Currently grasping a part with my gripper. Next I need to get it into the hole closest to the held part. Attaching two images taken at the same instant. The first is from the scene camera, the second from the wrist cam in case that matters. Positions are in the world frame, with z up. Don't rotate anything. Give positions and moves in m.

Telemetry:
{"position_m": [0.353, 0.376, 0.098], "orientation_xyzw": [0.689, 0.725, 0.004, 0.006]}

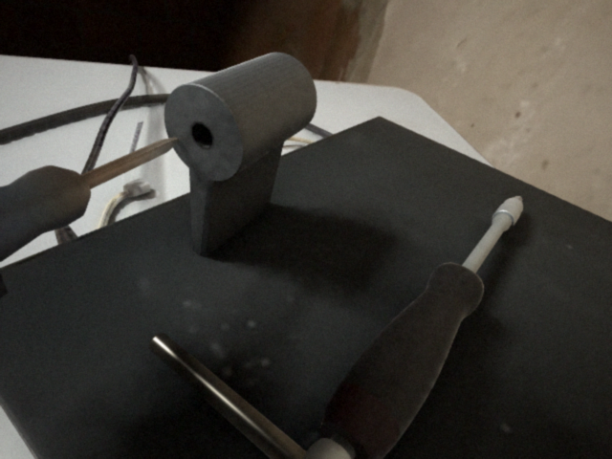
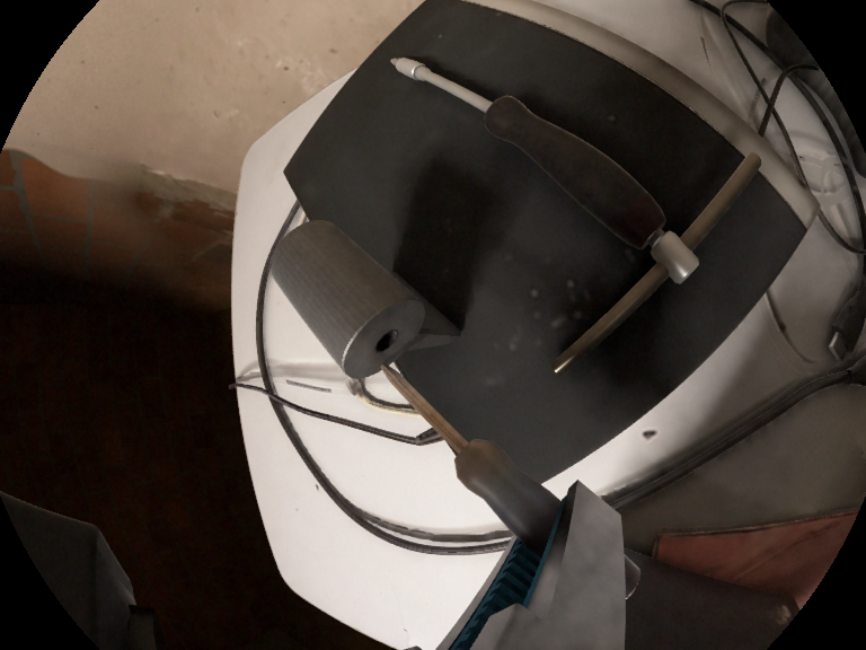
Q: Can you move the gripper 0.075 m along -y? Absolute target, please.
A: [0.353, 0.301, 0.098]
